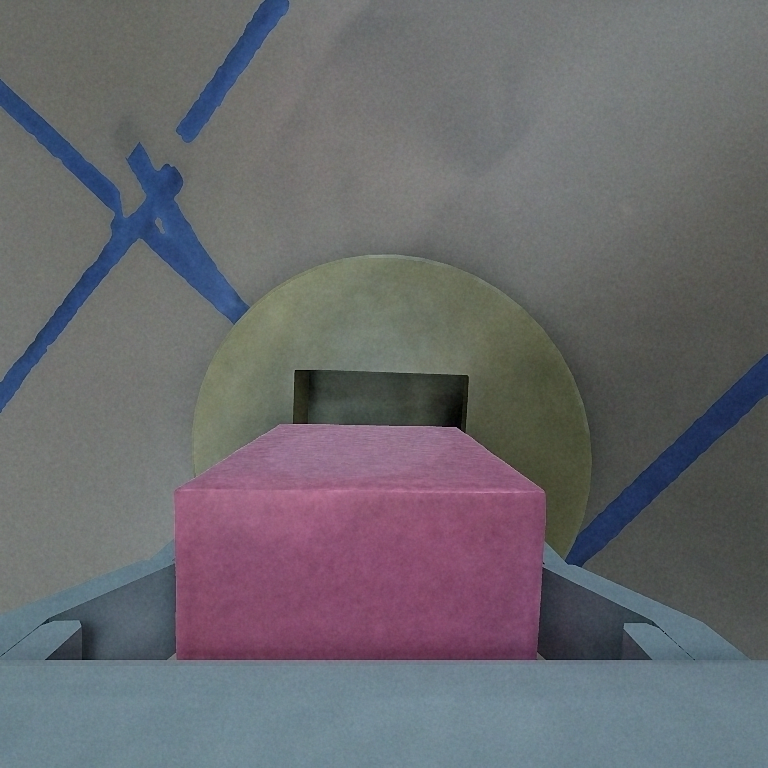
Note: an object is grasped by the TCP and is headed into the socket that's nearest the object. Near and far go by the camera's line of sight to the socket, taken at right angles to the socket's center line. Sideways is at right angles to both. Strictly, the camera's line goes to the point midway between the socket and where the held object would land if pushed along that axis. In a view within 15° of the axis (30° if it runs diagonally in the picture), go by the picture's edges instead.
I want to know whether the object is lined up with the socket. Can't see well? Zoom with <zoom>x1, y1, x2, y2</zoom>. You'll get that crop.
<zoom>80, 270, 550, 740</zoom>
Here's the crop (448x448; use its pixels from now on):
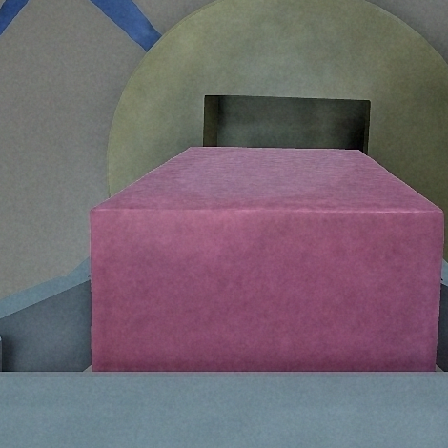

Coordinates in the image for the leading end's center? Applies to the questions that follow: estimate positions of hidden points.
(272, 230)

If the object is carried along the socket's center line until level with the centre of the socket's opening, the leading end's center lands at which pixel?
(276, 222)

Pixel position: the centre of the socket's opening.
(281, 180)

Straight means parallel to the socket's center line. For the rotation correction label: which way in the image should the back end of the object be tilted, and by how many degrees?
Left, 9°

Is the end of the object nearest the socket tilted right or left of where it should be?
left

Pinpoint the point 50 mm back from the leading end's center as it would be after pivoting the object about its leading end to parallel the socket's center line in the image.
(224, 340)

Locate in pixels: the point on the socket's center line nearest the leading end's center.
(277, 186)

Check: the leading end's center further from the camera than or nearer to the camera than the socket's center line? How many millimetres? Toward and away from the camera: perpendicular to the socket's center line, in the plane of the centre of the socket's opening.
further, 15.1 mm

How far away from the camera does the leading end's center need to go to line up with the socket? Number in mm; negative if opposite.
-15.1

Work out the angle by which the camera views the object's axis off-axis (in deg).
24 deg

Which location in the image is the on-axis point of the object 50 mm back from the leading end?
(266, 343)

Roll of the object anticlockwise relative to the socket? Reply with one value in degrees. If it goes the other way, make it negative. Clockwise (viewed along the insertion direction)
1

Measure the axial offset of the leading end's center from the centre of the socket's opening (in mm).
7.2 mm

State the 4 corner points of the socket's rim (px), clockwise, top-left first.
(203, 93), (370, 100), (362, 271), (199, 253)

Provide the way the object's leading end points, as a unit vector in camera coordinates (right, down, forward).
[-0.03, -0.05, 1.00]

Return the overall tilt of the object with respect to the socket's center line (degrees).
10 deg
